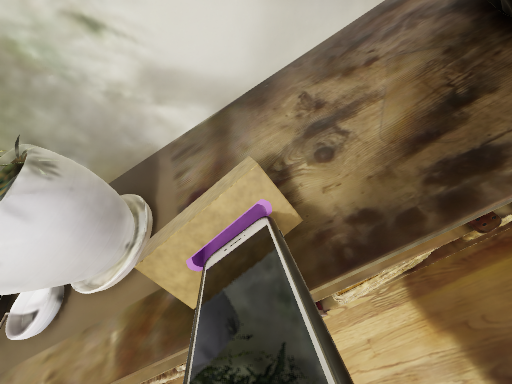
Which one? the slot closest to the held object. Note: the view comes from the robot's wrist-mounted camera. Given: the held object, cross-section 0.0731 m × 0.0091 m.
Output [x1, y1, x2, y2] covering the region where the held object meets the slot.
[100, 114, 370, 384]
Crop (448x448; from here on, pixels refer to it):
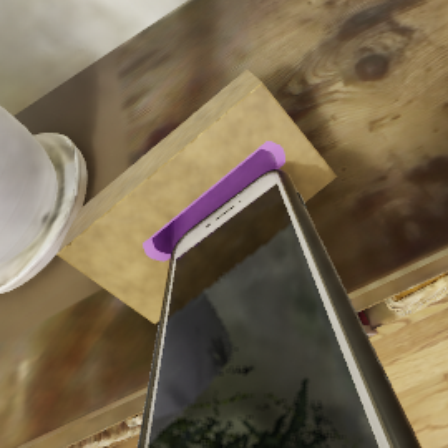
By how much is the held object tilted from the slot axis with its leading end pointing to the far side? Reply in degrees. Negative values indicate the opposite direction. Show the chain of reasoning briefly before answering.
If it were straight, the held object would be seen about 31° from end-on
It's seen about 30° from end-on
Its tail end leans 31 - 30 = 1° to the near side, so its leading end points to the far side
Final answer: +1
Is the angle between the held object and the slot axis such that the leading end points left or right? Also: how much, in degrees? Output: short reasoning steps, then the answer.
Leading end at (229, 206)
50 mm back along its center line: (235, 273)
If it were straight, that would be at (245, 272)
The difference has a component of 10.3 px left
At about 2.63 px/mm, that's 10.3 / 2.63 = 3.9 mm
Its tail end leans asin(3.9 / 50) = 4° that way, so its leading end points right
Final answer: 4 degrees right
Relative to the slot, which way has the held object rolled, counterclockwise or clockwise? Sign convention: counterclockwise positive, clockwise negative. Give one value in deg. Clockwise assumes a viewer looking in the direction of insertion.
-1
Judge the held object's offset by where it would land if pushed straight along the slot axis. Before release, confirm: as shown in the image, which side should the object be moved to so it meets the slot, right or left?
Left
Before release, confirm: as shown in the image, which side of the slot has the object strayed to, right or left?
Right
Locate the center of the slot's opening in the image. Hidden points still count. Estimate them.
(214, 202)
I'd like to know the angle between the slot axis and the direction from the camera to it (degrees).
30
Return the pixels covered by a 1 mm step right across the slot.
2.0
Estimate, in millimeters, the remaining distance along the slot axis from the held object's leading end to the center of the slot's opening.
1.9 mm
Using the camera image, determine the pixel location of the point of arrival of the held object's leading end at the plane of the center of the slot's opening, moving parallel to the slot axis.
(228, 204)
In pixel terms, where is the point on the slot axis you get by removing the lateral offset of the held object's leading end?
(215, 204)
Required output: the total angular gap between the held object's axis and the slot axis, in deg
5
